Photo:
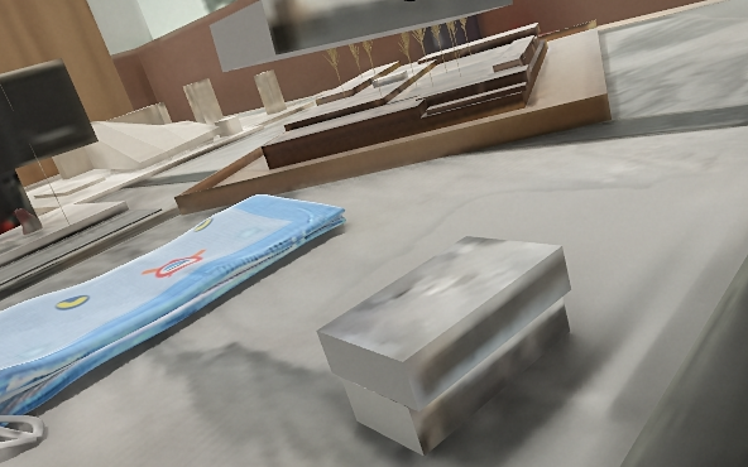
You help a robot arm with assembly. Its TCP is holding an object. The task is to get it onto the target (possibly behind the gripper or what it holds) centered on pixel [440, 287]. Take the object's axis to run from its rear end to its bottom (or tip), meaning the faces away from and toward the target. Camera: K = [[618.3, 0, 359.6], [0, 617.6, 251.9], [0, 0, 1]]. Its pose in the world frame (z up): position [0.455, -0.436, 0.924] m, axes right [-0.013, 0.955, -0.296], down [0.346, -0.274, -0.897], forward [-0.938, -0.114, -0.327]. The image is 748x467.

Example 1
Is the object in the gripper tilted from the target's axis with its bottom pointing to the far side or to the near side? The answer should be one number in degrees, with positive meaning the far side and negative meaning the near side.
-3

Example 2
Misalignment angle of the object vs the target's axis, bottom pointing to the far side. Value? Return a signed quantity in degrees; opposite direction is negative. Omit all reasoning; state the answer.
-3

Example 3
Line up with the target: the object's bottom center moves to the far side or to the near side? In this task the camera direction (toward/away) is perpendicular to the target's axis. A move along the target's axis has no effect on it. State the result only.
Far side

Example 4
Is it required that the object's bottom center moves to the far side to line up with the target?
Yes

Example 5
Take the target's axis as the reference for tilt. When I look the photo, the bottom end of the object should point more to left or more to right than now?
right

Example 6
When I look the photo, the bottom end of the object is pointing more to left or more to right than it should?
left

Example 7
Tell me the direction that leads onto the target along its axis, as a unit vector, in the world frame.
[0.00, 0.00, -1.00]

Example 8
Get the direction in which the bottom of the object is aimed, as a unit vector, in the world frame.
[0.05, -0.07, -1.00]

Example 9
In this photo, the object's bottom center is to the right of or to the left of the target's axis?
Right

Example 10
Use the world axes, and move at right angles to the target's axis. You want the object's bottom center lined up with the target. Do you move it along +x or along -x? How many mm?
17.0 mm -x

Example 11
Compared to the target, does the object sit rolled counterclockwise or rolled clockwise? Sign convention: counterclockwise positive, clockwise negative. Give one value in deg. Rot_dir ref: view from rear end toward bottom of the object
-1
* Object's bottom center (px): (375, 36)
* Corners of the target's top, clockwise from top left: (314, 330), (466, 235), (563, 245), (402, 363)
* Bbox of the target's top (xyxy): [314, 235, 563, 363]
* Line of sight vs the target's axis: 66°
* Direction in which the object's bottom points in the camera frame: [0.23, 0.93, 0.29]
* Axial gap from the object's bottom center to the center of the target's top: 84.6 mm
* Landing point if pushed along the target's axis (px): (452, 307)
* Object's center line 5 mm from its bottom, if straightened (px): (369, 17)
